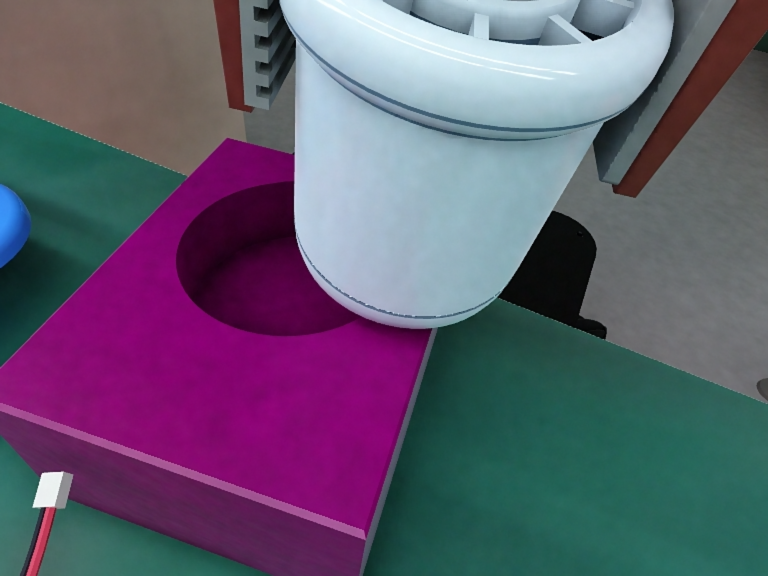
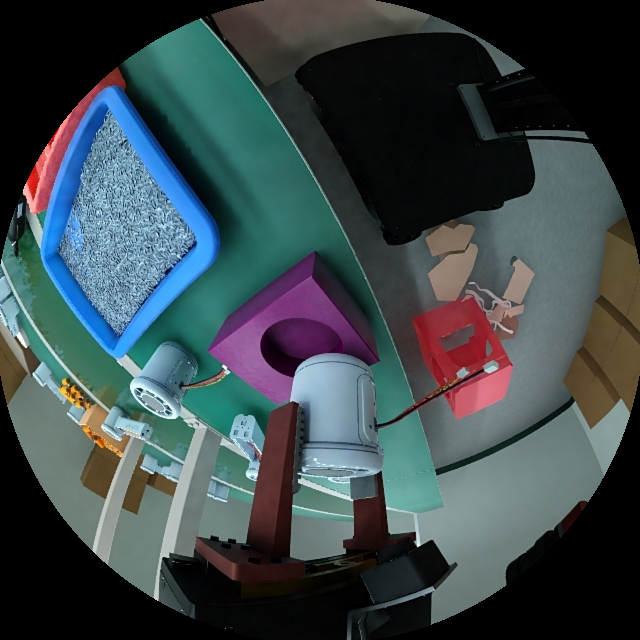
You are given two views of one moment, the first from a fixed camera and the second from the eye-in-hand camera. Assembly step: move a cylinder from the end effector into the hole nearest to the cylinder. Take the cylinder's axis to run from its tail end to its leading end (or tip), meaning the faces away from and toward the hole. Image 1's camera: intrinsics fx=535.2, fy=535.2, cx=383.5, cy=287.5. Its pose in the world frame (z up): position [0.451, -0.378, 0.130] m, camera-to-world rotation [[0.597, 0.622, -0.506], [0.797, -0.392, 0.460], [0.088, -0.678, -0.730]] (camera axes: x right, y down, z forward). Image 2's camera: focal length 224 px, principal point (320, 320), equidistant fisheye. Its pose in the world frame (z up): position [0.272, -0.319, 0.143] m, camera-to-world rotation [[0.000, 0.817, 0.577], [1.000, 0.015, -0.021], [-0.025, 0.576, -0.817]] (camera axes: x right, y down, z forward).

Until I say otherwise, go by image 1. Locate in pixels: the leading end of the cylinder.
(404, 242)
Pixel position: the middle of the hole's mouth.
(292, 247)
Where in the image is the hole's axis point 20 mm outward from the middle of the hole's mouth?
(289, 177)
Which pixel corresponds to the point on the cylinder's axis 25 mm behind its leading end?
(426, 161)
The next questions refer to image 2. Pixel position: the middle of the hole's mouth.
(301, 351)
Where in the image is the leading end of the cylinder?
(333, 374)
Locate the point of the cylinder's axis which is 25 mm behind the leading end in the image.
(332, 409)
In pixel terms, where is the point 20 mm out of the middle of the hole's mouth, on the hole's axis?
(298, 376)
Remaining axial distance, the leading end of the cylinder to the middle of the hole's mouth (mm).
4.1 mm
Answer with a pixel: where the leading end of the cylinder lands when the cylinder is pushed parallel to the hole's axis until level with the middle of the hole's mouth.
(333, 369)
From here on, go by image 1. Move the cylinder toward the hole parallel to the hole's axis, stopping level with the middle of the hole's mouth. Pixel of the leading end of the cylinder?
(402, 255)
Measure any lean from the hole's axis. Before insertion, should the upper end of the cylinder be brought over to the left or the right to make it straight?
left
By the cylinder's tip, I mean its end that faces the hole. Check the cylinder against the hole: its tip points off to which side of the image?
Left
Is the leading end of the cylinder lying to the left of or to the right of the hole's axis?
right
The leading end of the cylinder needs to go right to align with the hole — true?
no
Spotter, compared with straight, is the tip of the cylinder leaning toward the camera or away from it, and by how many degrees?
Away from the camera, 8°
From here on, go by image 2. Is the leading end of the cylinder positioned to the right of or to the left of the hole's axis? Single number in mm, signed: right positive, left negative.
21.4
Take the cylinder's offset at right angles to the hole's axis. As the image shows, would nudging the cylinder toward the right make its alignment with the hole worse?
Yes
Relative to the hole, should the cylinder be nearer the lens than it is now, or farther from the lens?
Nearer
